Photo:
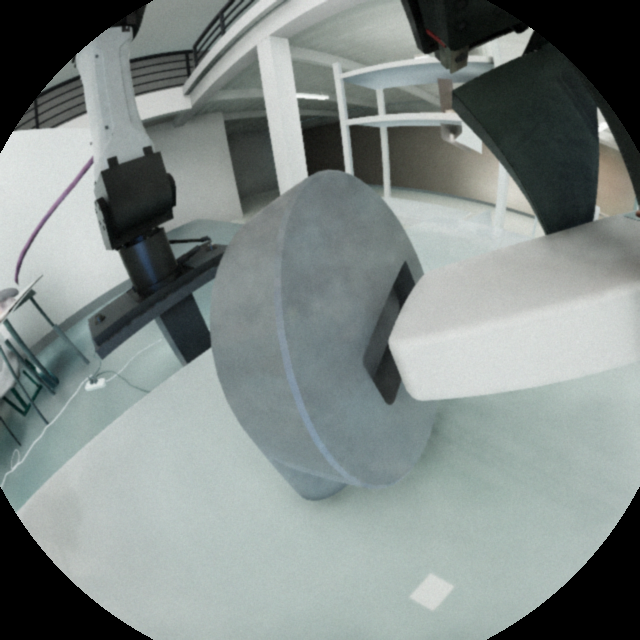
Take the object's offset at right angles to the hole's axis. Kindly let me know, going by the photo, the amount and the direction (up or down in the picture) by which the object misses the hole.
Down, 1.8 mm
